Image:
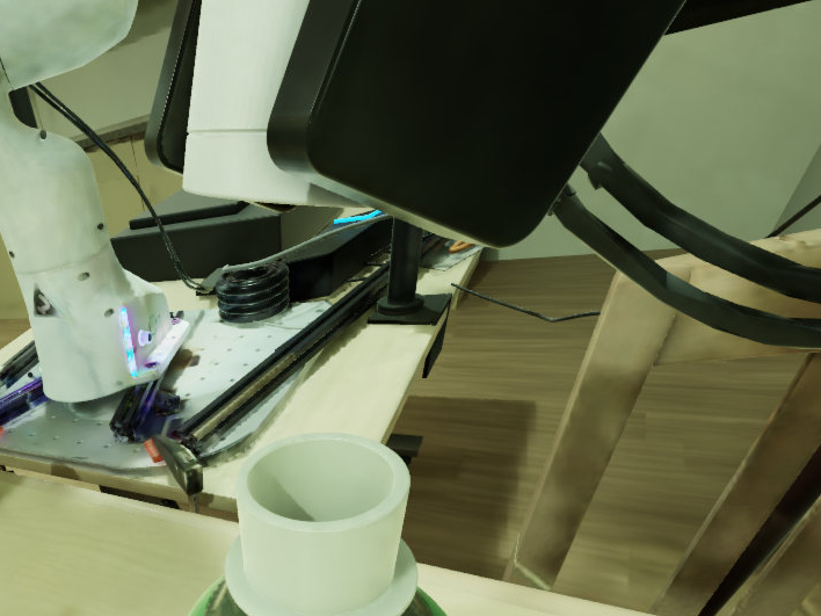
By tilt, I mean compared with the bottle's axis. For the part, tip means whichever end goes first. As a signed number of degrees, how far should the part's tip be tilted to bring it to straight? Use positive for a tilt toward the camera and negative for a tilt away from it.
-8°

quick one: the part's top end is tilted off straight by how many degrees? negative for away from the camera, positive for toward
-8°

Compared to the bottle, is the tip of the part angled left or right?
Left.

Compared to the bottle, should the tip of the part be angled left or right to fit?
Right.

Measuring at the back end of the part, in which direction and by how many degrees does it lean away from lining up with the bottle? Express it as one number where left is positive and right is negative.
-13°
